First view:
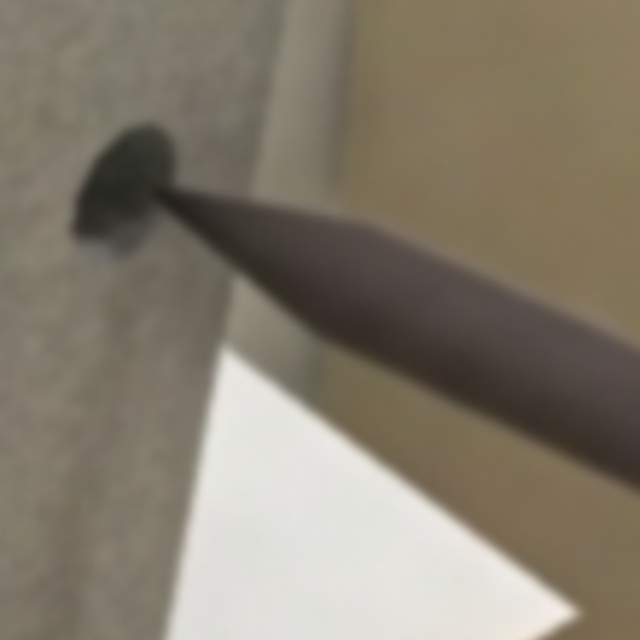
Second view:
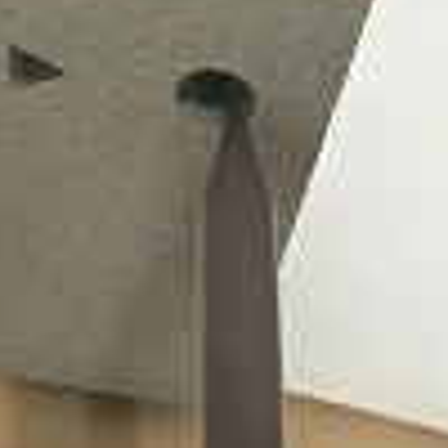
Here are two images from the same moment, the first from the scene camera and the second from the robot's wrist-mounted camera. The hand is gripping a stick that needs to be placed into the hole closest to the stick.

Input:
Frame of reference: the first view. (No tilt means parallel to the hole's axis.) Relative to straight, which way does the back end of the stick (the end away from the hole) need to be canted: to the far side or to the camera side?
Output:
Camera side

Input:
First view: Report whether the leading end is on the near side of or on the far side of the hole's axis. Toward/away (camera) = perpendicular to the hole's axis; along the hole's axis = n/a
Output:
far side

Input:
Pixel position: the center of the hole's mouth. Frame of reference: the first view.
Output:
(125, 196)

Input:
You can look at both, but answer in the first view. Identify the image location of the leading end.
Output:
(152, 189)

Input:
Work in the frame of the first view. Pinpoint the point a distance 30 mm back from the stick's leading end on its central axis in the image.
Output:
(568, 385)

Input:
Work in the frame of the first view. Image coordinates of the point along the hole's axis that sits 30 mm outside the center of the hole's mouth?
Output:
(514, 400)

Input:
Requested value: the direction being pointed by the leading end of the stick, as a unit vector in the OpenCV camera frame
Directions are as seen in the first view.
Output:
[-0.84, -0.41, 0.37]

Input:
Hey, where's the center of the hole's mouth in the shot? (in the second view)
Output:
(215, 98)

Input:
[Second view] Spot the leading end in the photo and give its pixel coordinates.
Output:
(234, 104)

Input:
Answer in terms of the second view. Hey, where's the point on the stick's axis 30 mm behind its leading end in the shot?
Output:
(240, 321)

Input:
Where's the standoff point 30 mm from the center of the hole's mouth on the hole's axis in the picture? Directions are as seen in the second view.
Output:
(177, 304)

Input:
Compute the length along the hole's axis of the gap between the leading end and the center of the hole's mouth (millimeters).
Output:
0.2 mm

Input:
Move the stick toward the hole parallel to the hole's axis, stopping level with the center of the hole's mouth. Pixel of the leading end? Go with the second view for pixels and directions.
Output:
(235, 103)

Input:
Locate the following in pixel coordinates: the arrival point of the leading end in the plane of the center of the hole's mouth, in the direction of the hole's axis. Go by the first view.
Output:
(150, 188)

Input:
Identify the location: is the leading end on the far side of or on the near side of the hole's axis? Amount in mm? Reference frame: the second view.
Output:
far side, 0.2 mm
